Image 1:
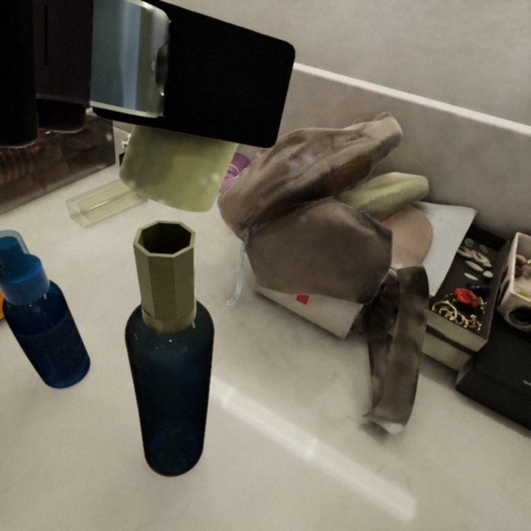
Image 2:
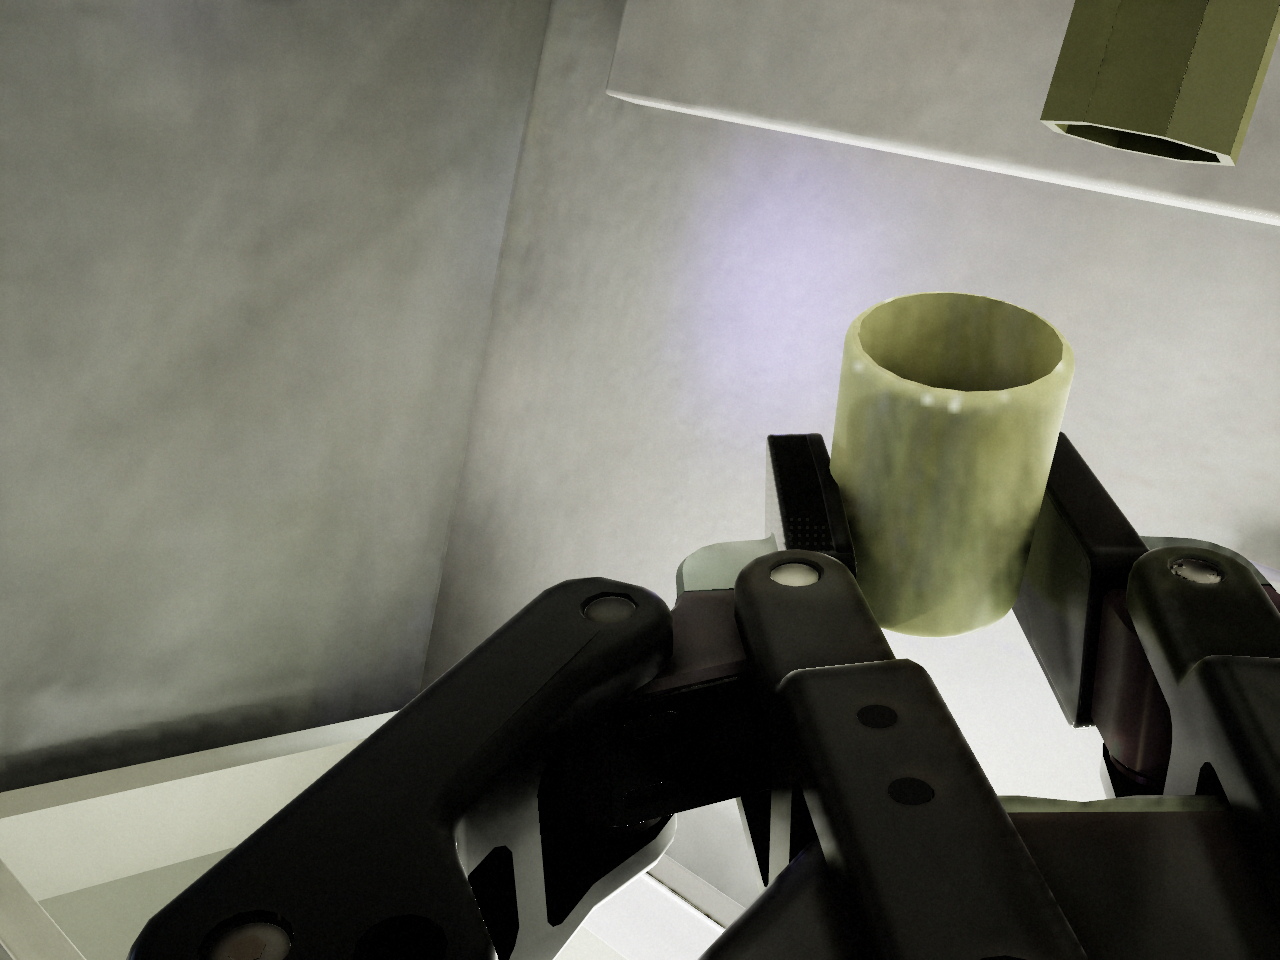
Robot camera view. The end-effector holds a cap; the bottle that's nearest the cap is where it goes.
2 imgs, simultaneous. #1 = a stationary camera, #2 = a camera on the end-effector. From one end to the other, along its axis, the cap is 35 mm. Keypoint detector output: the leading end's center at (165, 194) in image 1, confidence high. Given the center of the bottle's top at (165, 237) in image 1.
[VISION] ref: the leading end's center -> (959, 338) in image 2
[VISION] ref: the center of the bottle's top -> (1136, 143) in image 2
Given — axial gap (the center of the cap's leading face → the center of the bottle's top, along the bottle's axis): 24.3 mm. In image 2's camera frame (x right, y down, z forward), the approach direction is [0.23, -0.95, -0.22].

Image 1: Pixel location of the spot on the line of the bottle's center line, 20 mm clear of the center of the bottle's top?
(161, 184)
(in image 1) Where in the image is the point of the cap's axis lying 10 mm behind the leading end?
(177, 158)
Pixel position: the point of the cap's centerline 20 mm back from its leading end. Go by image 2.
(938, 485)
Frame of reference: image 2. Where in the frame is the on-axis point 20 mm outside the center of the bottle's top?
(1078, 326)
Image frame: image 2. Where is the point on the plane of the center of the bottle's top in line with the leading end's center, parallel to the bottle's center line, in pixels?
(1024, 115)
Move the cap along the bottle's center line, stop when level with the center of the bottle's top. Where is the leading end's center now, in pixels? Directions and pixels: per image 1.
(170, 262)
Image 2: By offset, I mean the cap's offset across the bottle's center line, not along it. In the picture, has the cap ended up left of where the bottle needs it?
Yes
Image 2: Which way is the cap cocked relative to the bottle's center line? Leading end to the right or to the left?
left
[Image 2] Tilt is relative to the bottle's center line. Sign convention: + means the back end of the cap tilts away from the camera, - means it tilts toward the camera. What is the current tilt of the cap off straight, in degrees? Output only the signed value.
+26
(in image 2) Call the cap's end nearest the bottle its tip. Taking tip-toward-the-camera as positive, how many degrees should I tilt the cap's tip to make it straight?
-26 degrees
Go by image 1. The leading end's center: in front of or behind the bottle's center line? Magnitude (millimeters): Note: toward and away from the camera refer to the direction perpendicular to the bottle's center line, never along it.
12.3 mm in front
